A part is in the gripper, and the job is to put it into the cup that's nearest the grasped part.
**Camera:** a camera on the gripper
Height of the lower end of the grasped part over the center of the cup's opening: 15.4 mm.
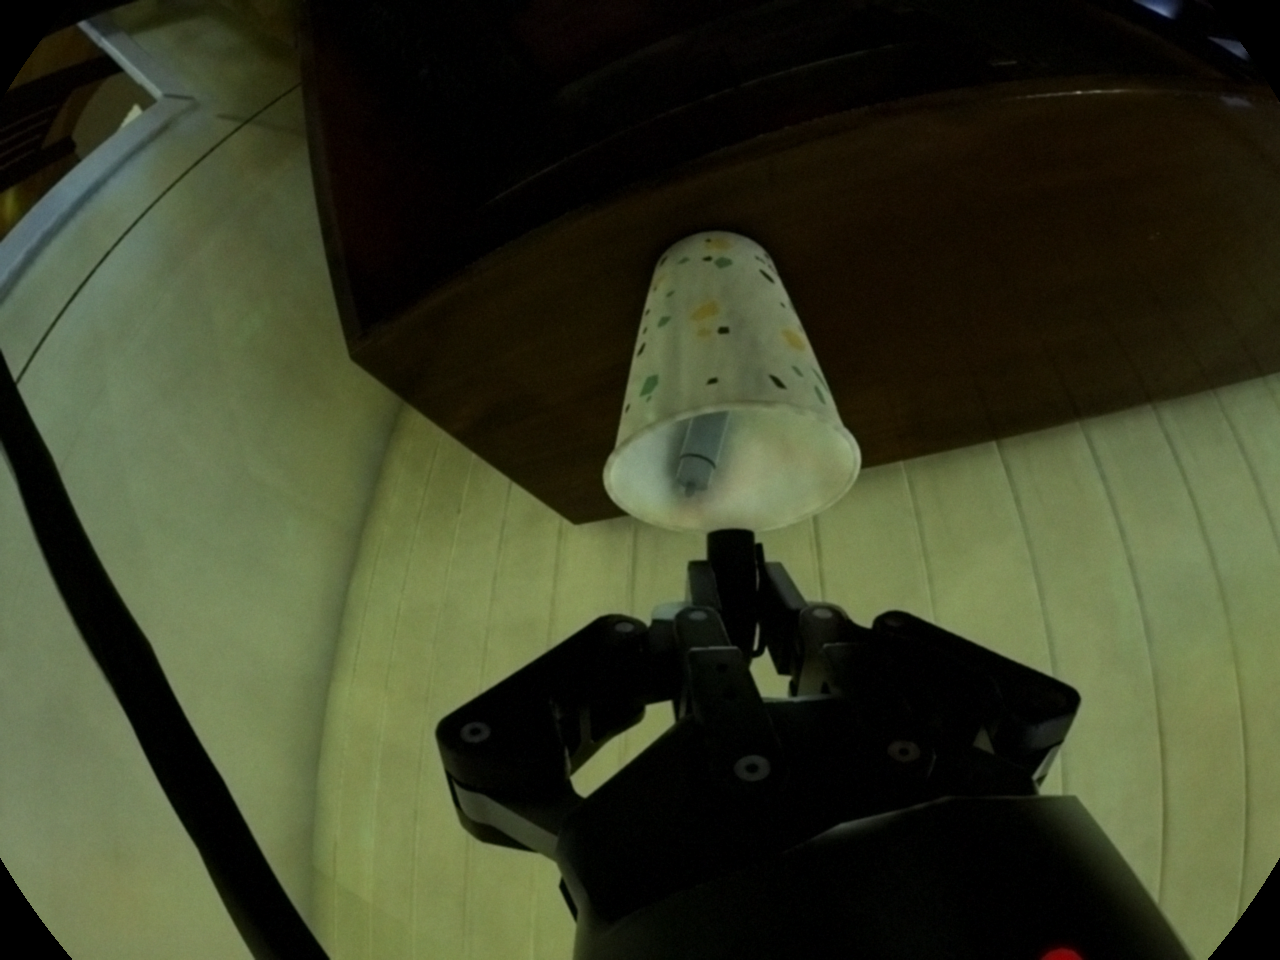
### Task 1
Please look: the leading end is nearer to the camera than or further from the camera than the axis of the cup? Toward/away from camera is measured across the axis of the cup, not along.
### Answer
Further

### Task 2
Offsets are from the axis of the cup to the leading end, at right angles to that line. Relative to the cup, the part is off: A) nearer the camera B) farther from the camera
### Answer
B

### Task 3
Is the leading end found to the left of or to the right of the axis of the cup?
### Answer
Left

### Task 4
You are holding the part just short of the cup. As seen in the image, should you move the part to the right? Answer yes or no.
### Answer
Yes

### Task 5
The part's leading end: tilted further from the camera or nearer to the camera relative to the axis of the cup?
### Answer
Nearer

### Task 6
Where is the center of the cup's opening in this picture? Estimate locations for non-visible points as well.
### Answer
(732, 483)

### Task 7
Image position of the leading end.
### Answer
(730, 535)

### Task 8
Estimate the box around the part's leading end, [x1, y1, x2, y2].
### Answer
[706, 528, 754, 541]

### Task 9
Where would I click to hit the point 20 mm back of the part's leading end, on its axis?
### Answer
(732, 591)

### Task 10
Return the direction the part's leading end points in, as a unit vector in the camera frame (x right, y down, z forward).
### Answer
[0.02, -0.93, 0.37]

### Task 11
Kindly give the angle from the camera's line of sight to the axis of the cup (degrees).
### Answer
61 degrees

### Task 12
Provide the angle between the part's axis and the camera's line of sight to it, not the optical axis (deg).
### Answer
75 degrees

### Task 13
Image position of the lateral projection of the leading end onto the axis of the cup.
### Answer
(733, 523)

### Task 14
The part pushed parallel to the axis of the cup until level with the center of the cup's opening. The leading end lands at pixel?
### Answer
(728, 496)

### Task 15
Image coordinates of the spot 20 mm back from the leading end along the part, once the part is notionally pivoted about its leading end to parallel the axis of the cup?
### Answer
(732, 589)
